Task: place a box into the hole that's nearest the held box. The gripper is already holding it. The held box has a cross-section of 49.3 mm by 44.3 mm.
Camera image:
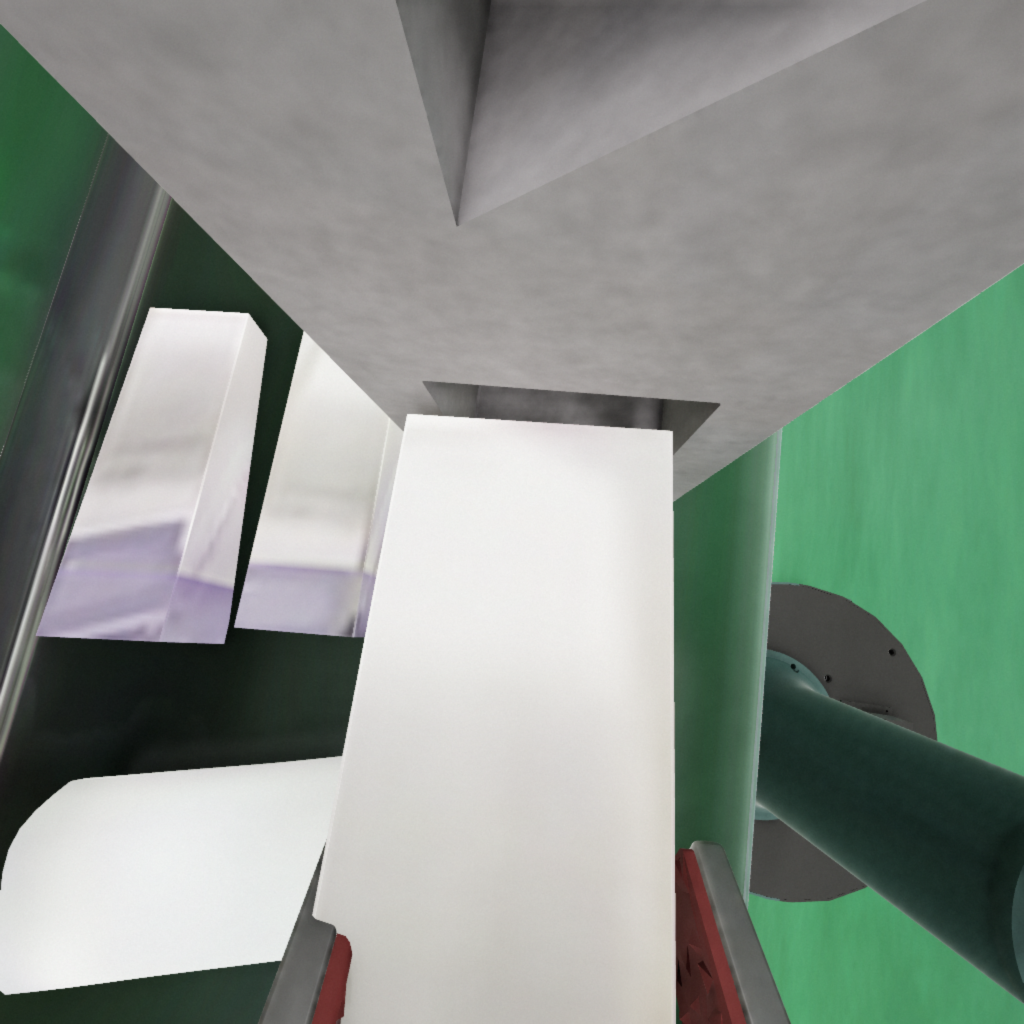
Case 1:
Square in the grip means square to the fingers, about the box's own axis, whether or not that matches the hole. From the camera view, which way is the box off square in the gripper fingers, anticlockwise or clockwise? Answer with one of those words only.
anticlockwise

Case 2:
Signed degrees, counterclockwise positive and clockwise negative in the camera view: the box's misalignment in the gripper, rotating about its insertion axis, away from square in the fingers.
7°

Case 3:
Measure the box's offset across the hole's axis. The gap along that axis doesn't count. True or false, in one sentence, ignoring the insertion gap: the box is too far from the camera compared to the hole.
True, it is too far from the camera.

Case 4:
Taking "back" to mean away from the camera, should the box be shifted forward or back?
forward

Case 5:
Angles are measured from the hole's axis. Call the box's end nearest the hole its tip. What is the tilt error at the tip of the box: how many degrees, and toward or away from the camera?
9° away from the camera

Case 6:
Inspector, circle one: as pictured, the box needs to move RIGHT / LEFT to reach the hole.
Right

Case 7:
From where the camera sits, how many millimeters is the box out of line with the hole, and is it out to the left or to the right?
5.1 mm, to the left
